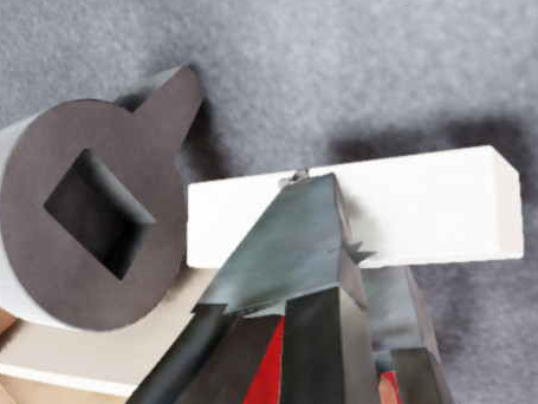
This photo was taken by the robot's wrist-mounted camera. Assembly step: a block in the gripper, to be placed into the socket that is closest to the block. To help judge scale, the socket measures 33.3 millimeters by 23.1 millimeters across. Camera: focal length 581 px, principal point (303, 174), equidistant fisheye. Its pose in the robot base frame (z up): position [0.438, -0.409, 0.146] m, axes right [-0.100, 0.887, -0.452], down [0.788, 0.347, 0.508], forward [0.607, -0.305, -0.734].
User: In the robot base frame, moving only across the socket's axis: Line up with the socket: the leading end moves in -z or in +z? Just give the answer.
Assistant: +z
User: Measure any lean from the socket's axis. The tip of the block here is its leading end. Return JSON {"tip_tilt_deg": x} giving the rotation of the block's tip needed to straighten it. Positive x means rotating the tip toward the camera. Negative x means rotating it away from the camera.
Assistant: {"tip_tilt_deg": -5.6}
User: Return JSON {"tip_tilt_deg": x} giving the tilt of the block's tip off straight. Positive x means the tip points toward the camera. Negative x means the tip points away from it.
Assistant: {"tip_tilt_deg": 5.6}
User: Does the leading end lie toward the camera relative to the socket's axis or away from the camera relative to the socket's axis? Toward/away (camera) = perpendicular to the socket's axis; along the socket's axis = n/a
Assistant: Away
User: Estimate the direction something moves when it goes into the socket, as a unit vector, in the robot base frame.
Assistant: [0.52, -0.85, 0.00]
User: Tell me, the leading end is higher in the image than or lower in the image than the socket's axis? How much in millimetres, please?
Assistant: Lower, 7.2 mm
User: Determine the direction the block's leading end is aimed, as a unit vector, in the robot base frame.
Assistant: [0.47, -0.88, 0.08]
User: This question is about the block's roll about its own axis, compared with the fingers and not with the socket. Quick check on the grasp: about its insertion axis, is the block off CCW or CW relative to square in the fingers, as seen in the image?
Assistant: CCW
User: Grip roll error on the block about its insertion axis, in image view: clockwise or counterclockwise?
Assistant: counterclockwise
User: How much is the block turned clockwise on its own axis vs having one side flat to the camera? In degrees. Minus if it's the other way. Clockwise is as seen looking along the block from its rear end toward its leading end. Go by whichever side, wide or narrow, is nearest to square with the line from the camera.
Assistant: +7.0
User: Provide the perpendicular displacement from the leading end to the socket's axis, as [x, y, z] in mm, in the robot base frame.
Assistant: [-11.4, -6.9, 8.7]
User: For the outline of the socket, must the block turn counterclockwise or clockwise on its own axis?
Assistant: Clockwise
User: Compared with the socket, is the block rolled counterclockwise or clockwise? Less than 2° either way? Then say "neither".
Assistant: Counterclockwise
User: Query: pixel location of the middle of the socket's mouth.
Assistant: (103, 214)
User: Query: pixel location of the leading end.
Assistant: (225, 230)
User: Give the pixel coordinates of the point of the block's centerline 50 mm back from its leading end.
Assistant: (407, 216)
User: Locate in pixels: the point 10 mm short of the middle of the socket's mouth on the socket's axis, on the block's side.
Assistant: (123, 212)
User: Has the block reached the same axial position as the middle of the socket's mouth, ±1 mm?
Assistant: No
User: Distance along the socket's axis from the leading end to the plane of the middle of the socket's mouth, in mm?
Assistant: 34.3 mm
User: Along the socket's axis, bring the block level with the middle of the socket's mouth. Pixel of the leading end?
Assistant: (143, 235)
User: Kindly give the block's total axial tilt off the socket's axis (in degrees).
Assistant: 5.6°
